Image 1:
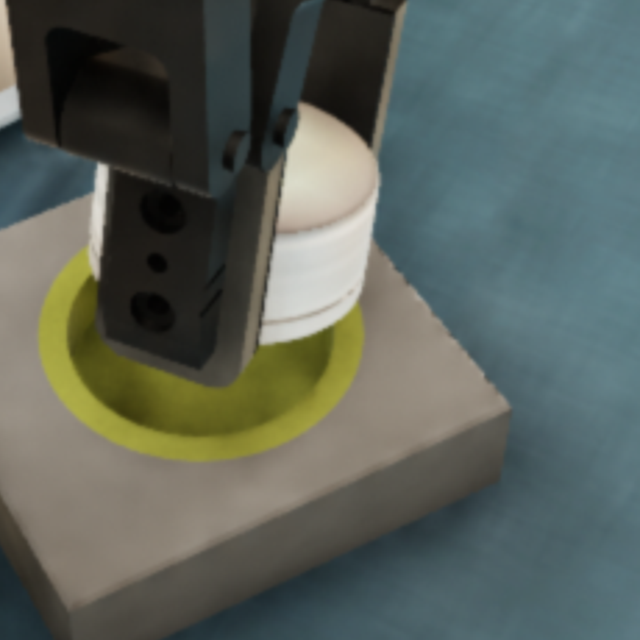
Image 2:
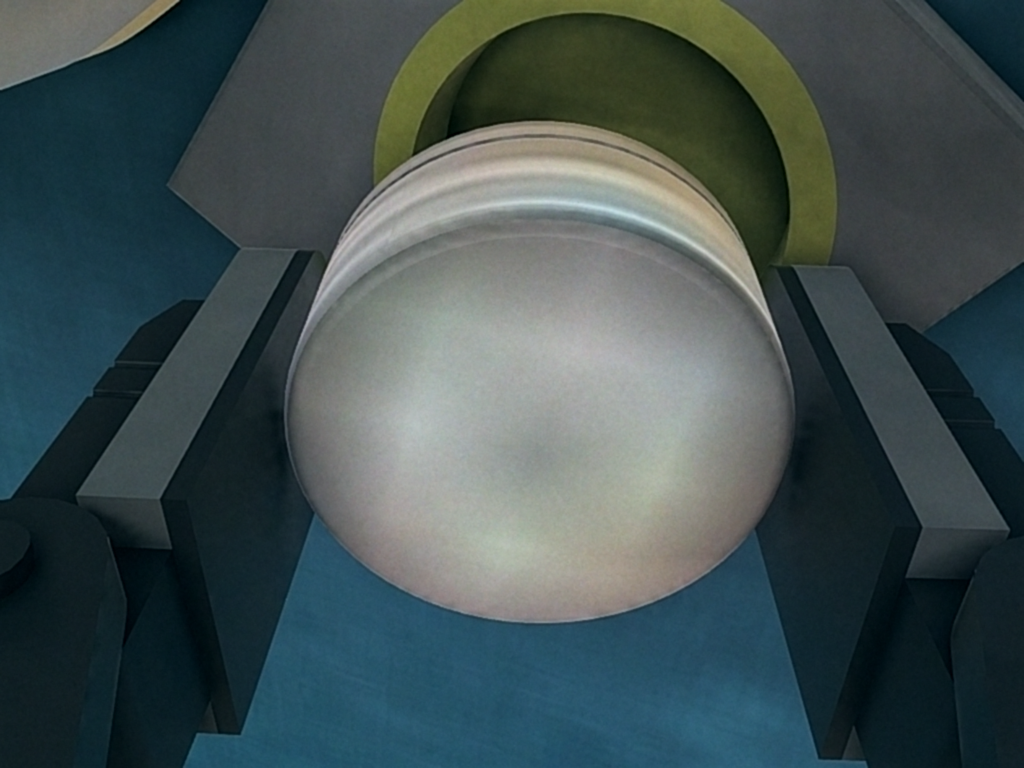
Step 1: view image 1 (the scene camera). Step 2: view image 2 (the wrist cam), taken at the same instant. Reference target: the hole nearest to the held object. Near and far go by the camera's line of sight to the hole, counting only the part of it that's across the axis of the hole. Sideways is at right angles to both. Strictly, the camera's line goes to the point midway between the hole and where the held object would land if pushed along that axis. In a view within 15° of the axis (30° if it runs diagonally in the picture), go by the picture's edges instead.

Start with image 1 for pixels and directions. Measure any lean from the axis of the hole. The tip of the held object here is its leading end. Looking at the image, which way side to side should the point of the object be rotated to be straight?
Right

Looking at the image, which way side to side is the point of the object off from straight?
Left

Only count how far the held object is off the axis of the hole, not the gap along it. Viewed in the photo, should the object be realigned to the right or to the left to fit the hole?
Left

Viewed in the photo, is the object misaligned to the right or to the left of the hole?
Right

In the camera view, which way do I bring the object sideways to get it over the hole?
To the left

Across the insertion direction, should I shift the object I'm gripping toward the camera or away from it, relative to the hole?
I should shift it away from the camera.

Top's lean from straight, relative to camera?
14° away from the camera.

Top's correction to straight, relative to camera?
14° toward the camera.
